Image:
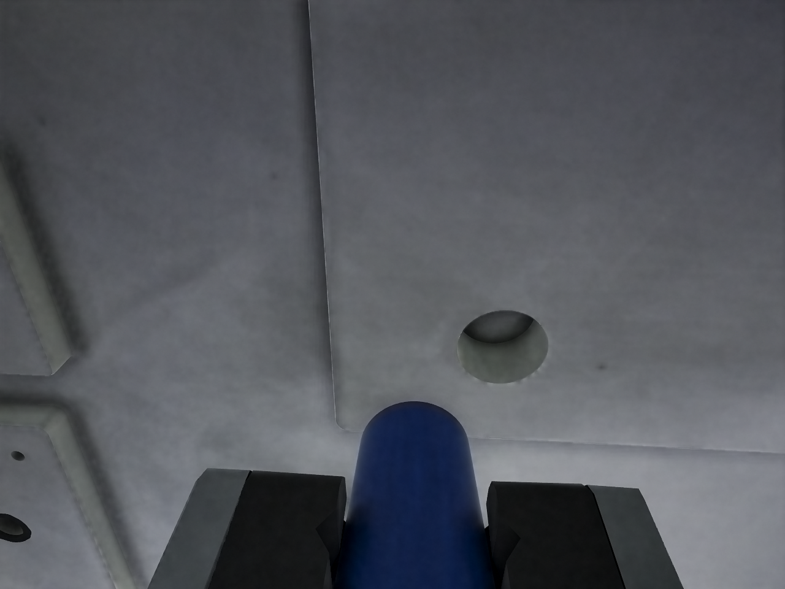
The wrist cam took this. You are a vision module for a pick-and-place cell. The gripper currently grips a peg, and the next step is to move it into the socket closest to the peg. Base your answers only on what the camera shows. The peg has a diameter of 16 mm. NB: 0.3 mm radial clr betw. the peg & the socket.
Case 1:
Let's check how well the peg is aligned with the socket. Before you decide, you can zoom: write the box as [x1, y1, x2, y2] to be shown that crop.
[160, 119, 630, 589]
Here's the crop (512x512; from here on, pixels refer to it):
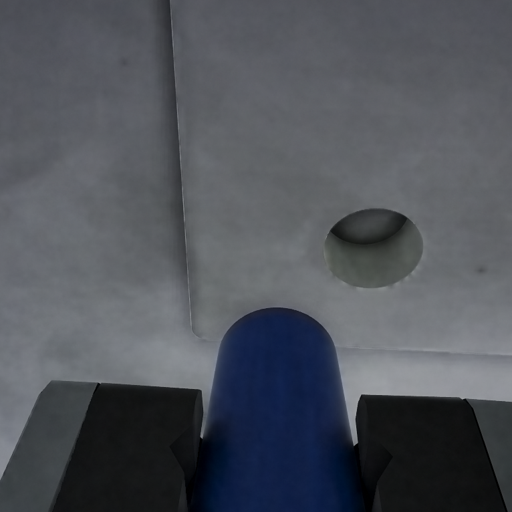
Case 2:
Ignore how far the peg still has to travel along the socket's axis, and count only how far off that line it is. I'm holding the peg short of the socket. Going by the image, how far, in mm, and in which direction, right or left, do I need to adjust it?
16 mm, right
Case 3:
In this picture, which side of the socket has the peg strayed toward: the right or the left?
It has strayed toward the left.
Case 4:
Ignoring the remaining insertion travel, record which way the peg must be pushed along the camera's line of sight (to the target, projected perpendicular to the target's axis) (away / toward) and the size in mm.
Away, 3 mm
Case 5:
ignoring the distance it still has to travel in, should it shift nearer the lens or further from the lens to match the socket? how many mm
further from the lens, 3 mm
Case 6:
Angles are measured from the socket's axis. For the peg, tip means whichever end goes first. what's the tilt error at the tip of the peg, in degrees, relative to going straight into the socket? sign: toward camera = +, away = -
-15°
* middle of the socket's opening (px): (373, 250)
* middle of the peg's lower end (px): (277, 359)
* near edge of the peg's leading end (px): (270, 305)
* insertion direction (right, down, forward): [0.07, -0.51, 0.86]
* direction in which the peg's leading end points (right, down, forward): [0.04, -0.27, 0.96]
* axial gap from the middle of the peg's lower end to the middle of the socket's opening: 27 mm
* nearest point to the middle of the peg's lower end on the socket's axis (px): (394, 369)
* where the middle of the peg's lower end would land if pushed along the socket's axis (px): (281, 243)
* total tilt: 15°
